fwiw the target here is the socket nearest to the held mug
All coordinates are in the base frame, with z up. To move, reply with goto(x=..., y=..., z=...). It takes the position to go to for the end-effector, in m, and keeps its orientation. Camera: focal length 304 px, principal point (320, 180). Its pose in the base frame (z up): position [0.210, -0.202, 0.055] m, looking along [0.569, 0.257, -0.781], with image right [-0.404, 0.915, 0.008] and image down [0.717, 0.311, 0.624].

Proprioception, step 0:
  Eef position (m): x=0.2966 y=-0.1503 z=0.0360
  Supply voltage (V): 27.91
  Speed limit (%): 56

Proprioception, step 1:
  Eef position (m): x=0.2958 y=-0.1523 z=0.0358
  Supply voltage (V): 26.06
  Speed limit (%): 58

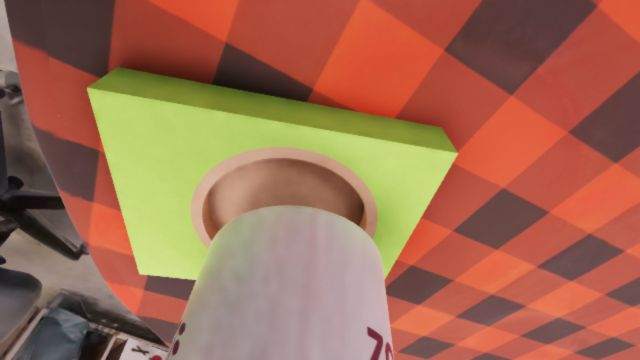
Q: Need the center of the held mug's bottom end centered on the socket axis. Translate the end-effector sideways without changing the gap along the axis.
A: goto(x=0.2919, y=-0.1608, z=0.0358)
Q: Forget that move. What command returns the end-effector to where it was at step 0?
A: goto(x=0.2966, y=-0.1503, z=0.0360)
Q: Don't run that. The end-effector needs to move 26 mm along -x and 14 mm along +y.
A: goto(x=0.2698, y=-0.1383, z=0.0358)
